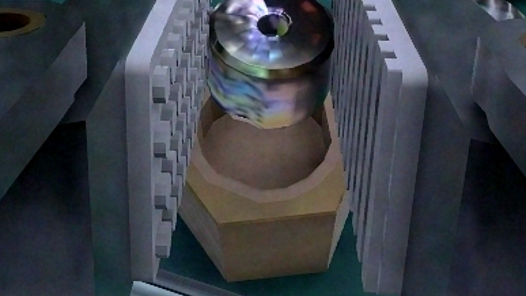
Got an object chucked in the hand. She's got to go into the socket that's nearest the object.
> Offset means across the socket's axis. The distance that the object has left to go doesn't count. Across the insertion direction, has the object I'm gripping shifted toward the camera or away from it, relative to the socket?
It has shifted toward the camera.
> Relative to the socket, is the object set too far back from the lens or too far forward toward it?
Too far forward toward the lens, 5.2 mm.
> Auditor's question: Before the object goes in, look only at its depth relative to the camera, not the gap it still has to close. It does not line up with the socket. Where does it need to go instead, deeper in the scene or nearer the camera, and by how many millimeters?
Deeper in the scene, 5.2 mm
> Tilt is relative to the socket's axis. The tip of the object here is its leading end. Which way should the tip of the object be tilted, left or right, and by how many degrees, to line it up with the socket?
Right, 4 degrees
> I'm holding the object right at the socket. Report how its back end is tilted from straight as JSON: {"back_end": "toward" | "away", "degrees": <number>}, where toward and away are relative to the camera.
{"back_end": "away", "degrees": 6}
